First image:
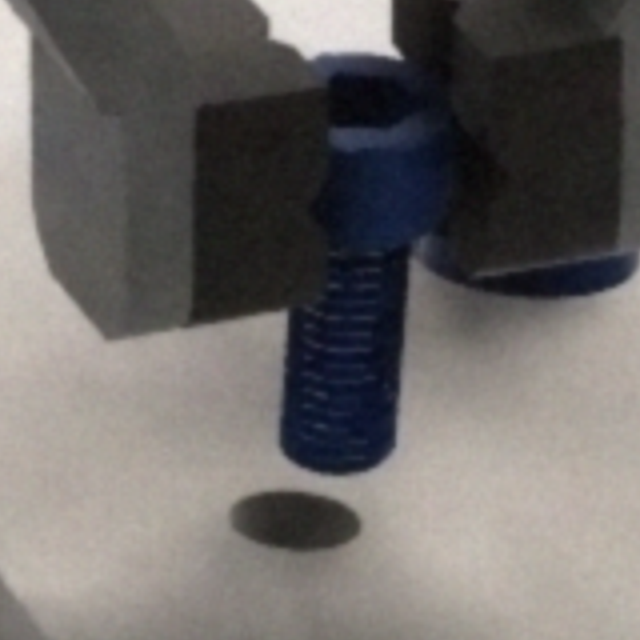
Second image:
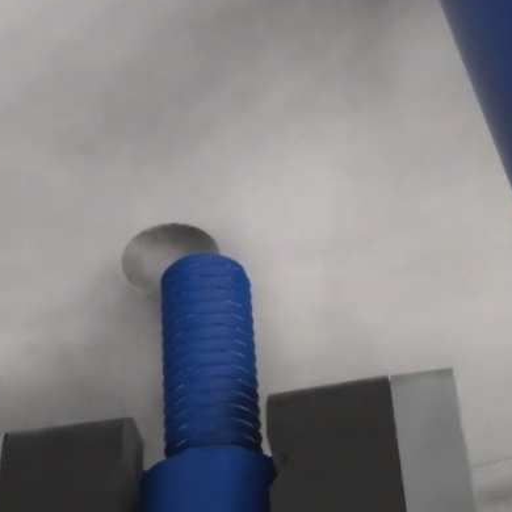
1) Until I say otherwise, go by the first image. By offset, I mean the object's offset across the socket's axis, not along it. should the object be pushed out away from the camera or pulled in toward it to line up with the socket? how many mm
pulled in toward the camera, 2.3 mm

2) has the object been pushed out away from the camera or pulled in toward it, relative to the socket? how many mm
pushed out away from the camera, 2.3 mm

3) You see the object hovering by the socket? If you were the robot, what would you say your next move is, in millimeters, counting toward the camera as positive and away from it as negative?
+2.3 mm

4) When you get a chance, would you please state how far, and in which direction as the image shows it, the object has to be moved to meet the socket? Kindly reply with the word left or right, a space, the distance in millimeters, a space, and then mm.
left 2.4 mm

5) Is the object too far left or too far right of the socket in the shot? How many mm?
Right, 2.4 mm

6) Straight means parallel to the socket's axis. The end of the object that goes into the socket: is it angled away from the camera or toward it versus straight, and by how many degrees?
Away from the camera, 10°

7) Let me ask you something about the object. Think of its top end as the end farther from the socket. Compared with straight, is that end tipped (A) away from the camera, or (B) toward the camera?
B
